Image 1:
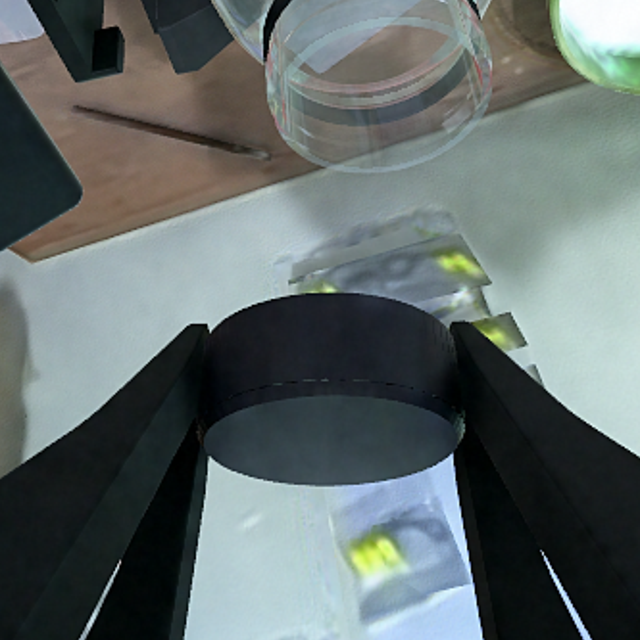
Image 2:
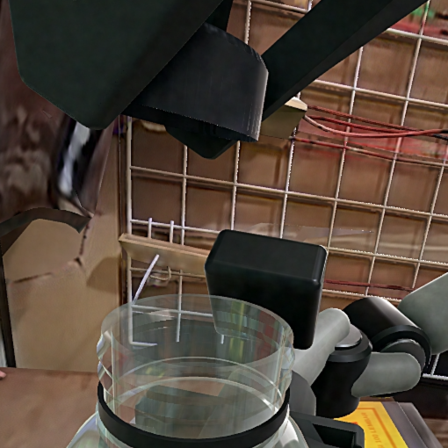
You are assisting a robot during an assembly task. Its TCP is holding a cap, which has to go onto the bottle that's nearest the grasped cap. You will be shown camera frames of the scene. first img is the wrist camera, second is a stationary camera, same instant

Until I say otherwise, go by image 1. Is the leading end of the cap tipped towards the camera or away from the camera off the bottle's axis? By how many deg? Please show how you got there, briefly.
Leading end at (328, 356)
10 mm back along its center line: (330, 419)
If it were straight, that would be at (334, 420)
The difference has a component of 1.0 px towards the camera
At about 2.4 px/mm, that's 1.0 / 2.4 = 0.4 mm
Its back end leans asin(0.4 / 10) = 2° that way, so its leading end points away from the camera
Final answer: away, 2°

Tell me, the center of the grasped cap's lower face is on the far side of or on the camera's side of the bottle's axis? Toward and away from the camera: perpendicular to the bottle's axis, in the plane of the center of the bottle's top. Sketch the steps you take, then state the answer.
Image 1: leading end at (328, 356), bottle at (382, 104)
Image 2: leading end at (162, 118), bottle at (203, 325)
Let g be the gap along the axis, d the offset away from image 1's camera, and s the offset to the right in image 1
s ≈ -14.0 mm
In image 1 it looks 36.6 mm out along the axis: 0.73 g + 0.68 d + 0.06 s = 36.6
In image 2 it looks -10.6 mm across the axis (right is positive): -0.94 d - 0.33 s = -10.6
Solving: g = 36.2 mm, d = 16.2 mm
Final answer: far side
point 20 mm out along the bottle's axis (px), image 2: (209, 223)
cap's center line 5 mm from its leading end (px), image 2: (164, 91)
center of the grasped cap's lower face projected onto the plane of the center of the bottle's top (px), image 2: (158, 290)
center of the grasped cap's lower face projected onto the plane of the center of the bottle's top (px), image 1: (311, 175)

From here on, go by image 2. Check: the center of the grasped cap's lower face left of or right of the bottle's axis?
left

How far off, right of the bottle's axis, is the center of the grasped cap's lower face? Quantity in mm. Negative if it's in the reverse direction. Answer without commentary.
-9.4
